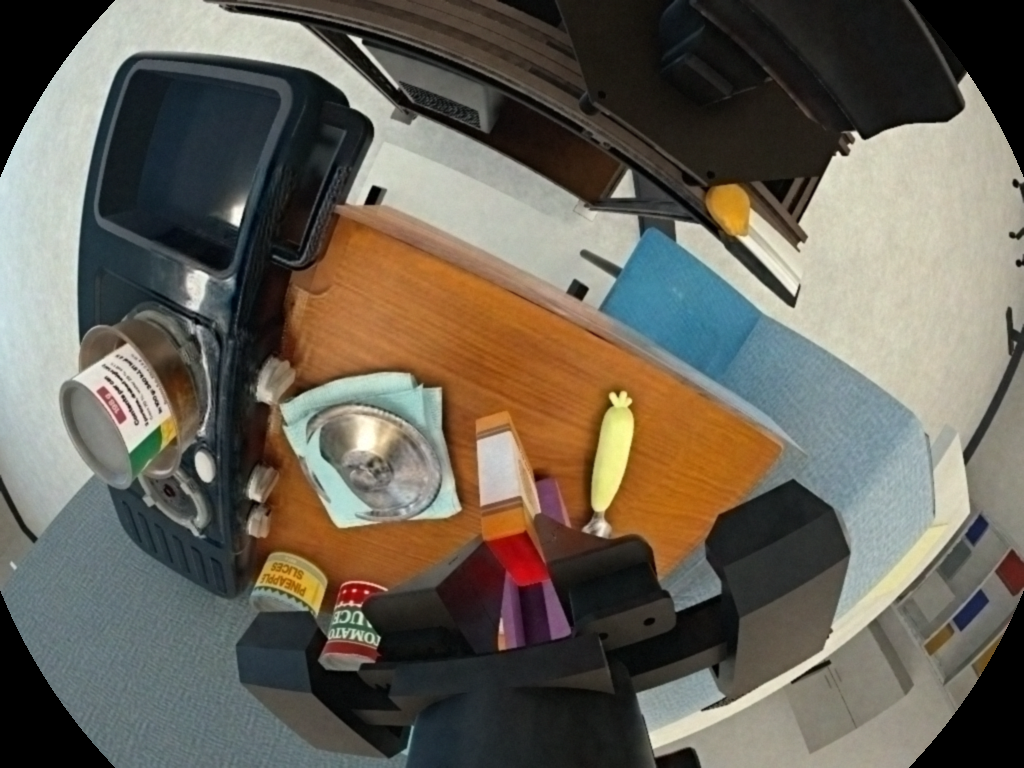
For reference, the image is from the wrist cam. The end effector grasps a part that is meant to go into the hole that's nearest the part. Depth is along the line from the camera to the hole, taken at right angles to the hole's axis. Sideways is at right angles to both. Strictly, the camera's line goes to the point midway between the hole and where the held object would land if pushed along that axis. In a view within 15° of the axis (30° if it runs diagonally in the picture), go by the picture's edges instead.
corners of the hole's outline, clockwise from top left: (504, 541), (534, 534), (553, 650), (517, 656)

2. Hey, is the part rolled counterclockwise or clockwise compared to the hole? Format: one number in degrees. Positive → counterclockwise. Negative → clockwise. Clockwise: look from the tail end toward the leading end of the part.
1
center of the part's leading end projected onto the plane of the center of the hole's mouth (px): (540, 548)
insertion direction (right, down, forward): [0.27, 0.74, 0.61]
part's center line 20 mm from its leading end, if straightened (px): (516, 503)
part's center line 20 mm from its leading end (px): (515, 502)

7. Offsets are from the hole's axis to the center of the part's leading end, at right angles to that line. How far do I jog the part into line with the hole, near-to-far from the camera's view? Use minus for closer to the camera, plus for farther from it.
-20.2 mm

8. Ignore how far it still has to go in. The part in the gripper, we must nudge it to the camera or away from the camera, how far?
To the camera, 20.2 mm.
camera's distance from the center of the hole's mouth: 22.2 cm
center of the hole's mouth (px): (526, 592)

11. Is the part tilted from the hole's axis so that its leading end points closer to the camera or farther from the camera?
closer

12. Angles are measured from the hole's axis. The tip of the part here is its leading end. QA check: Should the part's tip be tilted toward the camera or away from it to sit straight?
The tip should be tilted 3° away from the camera.
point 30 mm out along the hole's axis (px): (511, 574)
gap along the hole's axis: 32.2 mm
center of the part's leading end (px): (526, 523)
